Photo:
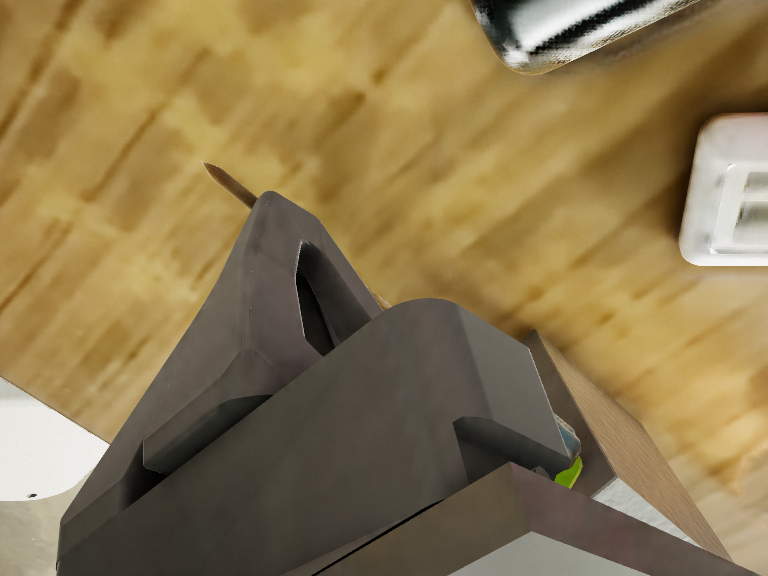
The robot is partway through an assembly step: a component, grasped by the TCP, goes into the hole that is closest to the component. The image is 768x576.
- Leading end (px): [565, 456]
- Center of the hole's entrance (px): [549, 476]
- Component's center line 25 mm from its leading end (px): [502, 405]
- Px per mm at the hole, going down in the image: 3.9
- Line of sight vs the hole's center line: 53 deg
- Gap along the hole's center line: 1 mm
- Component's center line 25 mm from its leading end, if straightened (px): [500, 402]
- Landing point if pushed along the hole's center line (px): [567, 457]

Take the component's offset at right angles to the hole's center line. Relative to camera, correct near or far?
Far

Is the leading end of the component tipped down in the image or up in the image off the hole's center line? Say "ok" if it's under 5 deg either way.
ok

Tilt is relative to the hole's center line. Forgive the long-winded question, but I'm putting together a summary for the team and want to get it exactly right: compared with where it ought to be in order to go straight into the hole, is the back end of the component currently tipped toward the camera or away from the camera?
Toward

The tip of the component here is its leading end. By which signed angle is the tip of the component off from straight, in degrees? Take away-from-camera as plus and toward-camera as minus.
+4°
